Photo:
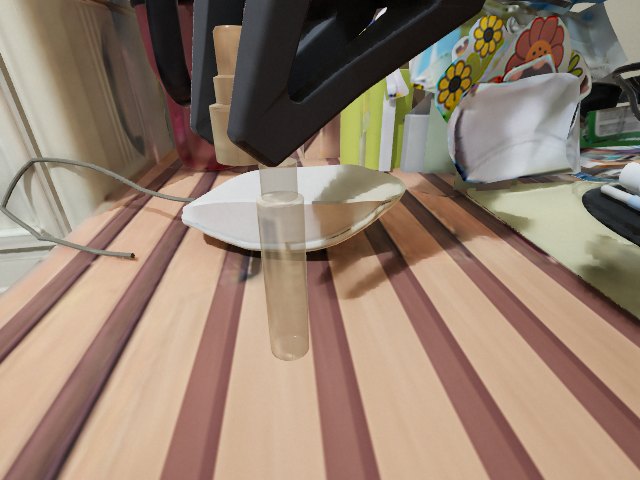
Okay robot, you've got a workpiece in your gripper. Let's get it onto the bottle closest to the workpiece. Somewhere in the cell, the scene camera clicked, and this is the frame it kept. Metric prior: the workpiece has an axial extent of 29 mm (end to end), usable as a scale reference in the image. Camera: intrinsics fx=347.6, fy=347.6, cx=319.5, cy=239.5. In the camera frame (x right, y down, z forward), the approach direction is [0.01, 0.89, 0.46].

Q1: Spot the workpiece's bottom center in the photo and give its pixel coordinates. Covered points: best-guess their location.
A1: [244, 159]
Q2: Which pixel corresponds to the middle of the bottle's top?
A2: [277, 161]
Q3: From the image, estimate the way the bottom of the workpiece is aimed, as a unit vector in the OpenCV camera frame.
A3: [0.01, 0.90, 0.44]
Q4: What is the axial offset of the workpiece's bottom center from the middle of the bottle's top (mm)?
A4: 2.3
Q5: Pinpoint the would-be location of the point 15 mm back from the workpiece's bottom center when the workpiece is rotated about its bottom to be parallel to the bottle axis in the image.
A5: [238, 95]
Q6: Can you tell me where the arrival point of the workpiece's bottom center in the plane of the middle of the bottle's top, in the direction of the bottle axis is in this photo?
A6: [245, 168]
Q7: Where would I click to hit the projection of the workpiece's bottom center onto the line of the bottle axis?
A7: [277, 153]
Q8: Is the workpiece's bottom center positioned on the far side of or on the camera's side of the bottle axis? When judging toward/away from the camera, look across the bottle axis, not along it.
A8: Camera's side
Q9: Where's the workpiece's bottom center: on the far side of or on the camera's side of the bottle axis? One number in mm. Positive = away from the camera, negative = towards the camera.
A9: -5.0
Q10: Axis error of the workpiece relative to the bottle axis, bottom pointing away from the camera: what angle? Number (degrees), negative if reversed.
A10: -1
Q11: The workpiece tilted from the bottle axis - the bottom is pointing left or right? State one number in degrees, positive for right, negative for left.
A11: 0
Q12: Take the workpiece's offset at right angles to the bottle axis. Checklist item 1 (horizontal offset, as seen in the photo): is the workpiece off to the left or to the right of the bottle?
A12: Left
